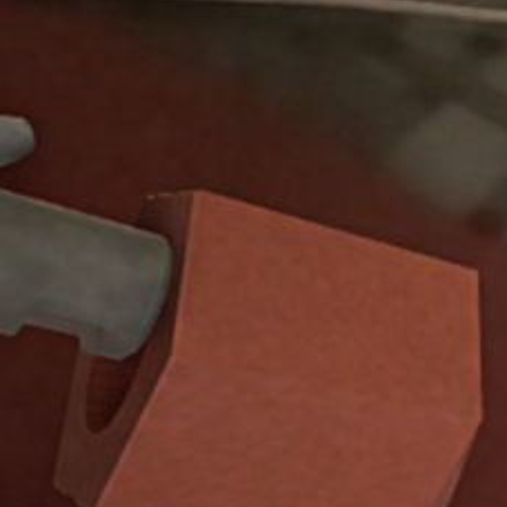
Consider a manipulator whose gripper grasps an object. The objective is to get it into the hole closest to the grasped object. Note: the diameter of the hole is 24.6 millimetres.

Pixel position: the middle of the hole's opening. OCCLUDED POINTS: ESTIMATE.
[121, 341]

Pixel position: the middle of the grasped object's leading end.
[147, 299]

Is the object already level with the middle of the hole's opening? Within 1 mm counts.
Yes

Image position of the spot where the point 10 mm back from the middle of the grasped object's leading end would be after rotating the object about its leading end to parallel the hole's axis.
[64, 279]

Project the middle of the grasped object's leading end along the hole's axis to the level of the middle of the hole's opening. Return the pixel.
[153, 300]

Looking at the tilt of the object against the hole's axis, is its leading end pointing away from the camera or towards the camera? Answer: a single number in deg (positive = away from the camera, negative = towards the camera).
1

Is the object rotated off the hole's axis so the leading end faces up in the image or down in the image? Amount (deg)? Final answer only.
Down, 1°

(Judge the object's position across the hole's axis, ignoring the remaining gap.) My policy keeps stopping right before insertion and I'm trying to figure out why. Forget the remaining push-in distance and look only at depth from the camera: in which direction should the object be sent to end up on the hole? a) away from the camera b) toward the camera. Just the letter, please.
a

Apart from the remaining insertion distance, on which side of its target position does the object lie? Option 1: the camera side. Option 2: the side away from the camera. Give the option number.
1
